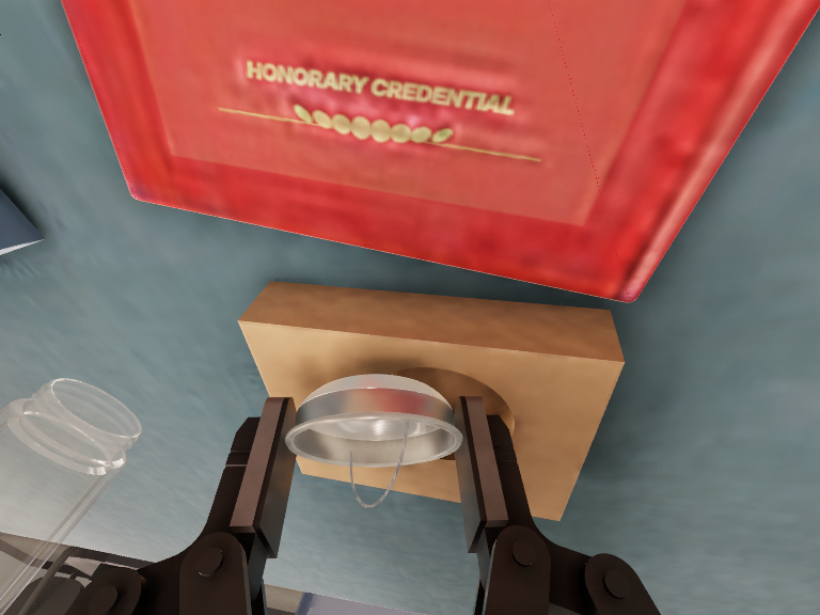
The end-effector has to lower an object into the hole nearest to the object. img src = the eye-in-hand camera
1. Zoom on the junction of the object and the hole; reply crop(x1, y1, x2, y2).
crop(60, 105, 570, 615)
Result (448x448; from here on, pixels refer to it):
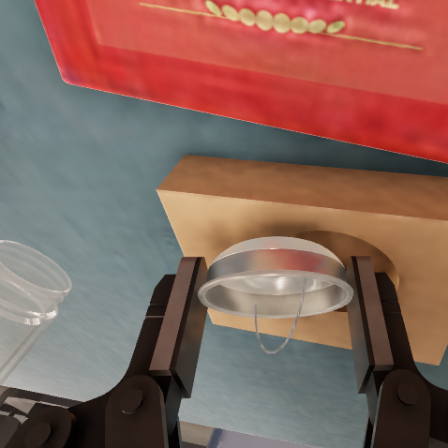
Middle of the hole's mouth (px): (332, 275)
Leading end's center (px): (277, 256)
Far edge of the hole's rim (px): (320, 308)
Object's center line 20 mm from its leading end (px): (276, 315)
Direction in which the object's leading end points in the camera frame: [-0.03, -0.83, 0.56]
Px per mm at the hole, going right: 2.5
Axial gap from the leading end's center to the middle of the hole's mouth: 9.1 mm
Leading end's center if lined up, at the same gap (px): (328, 295)
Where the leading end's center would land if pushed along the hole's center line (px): (284, 237)

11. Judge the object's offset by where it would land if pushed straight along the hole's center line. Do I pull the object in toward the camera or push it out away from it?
Push it out away from the camera, 15.1 mm.

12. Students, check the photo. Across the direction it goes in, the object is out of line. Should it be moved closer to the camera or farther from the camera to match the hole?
Farther

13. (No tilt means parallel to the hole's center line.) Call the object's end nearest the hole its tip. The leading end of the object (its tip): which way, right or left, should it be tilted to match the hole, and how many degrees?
Right, 15°

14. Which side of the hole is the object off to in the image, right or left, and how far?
Left, 21.7 mm

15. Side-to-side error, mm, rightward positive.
-21.7 mm

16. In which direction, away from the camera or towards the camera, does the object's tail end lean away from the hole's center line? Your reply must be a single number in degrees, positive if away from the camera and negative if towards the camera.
+15
